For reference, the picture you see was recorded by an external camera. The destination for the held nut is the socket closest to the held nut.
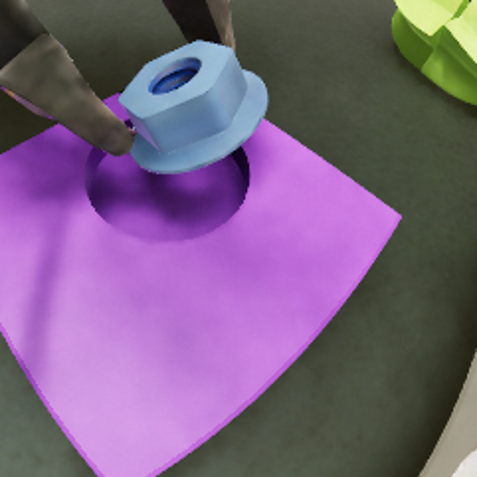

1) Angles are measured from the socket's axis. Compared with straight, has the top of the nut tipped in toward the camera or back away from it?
It has tipped 8 degrees back away from the camera.
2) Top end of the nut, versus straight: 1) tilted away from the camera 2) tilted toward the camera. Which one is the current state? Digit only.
1
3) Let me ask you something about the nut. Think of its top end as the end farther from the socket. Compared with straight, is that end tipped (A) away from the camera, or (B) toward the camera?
A
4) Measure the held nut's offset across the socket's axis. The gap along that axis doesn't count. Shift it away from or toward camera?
Toward
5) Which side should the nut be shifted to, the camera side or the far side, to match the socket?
The camera side, 7 mm.
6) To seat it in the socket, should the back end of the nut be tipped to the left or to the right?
right
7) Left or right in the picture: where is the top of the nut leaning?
Left
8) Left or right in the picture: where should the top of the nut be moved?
Right
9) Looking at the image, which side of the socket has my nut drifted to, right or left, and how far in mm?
Right, 7 mm
